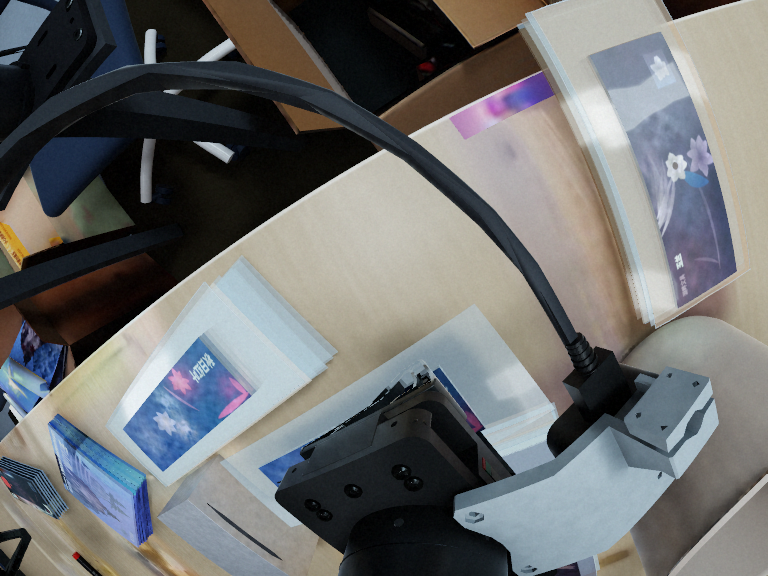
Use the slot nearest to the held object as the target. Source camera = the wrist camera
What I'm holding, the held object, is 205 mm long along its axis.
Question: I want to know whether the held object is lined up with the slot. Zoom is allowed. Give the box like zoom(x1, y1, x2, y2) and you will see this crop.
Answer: zoom(150, 106, 620, 576)
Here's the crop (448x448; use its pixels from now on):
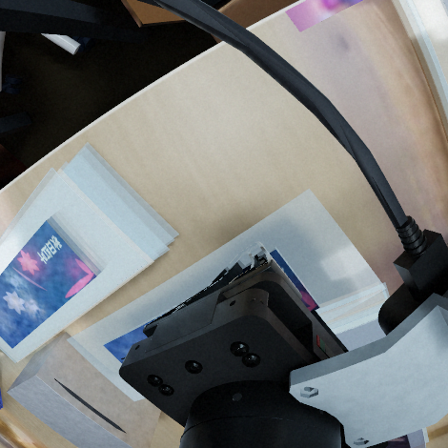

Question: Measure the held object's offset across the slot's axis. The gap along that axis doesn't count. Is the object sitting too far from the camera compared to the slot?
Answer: Yes

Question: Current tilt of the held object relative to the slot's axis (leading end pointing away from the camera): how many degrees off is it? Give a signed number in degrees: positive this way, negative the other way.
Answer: -2

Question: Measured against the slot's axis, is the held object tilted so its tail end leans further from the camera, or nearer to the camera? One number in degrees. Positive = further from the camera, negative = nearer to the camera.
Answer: 2

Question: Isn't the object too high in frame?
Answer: Yes

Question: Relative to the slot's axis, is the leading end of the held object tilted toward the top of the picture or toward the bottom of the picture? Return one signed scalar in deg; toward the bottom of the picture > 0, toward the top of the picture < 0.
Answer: -3

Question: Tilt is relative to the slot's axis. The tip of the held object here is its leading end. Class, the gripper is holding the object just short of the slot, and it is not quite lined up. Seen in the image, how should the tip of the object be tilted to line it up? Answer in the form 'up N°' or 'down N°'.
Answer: down 3°

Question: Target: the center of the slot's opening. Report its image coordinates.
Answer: (91, 408)

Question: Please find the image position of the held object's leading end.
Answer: (100, 373)

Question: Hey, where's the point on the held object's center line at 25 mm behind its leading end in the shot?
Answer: (121, 364)

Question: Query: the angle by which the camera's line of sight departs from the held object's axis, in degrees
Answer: 42

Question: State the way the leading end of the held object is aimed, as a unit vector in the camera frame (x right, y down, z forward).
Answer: [-0.79, 0.56, 0.26]

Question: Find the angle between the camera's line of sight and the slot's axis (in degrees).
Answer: 36

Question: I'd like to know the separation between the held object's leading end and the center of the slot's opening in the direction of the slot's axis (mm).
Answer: 29.2

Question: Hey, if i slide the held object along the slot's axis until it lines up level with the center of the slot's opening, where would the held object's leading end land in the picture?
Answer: (81, 382)
